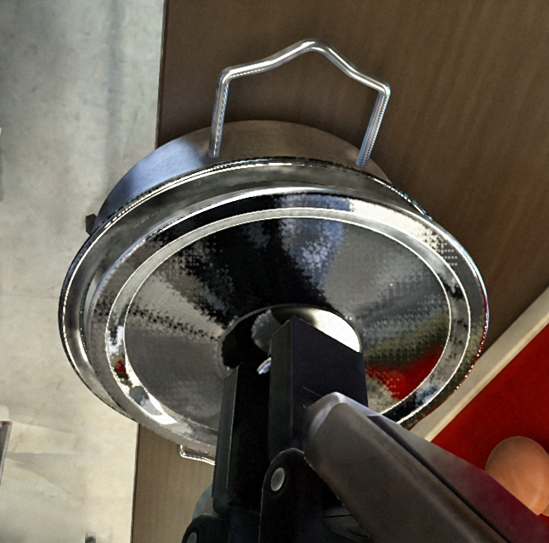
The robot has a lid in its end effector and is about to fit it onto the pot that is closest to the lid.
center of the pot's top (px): (262, 327)
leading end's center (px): (288, 343)
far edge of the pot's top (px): (284, 439)
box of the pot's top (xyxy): [56, 160, 455, 443]
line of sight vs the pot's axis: 47°
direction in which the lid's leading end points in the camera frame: [-0.05, -0.67, 0.74]
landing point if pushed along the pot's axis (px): (284, 324)
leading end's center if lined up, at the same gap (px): (265, 346)
